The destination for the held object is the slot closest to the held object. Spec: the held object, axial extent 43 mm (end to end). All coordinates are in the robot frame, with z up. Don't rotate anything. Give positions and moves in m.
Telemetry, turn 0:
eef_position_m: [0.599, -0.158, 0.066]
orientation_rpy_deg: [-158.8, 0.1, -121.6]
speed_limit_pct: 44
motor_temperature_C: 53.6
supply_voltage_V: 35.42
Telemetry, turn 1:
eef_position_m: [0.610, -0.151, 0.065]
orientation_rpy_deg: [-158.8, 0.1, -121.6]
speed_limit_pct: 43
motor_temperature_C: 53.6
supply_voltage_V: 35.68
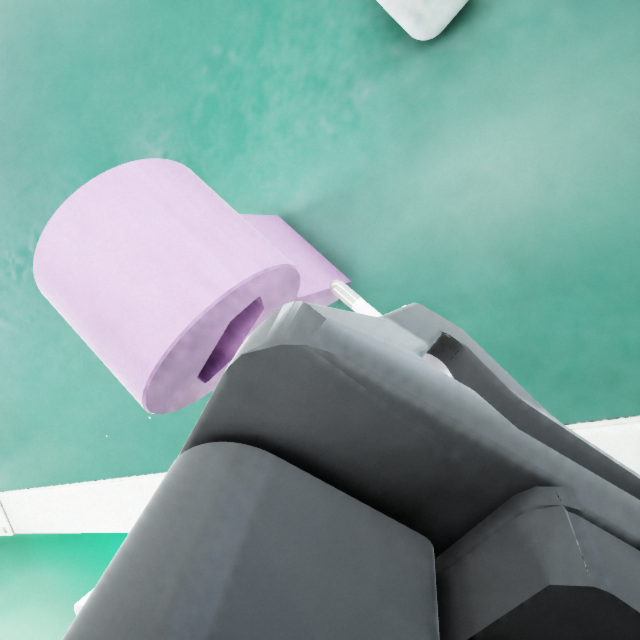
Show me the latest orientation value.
[-158.8, 0.1, -121.6]
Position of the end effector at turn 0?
[0.599, -0.158, 0.066]
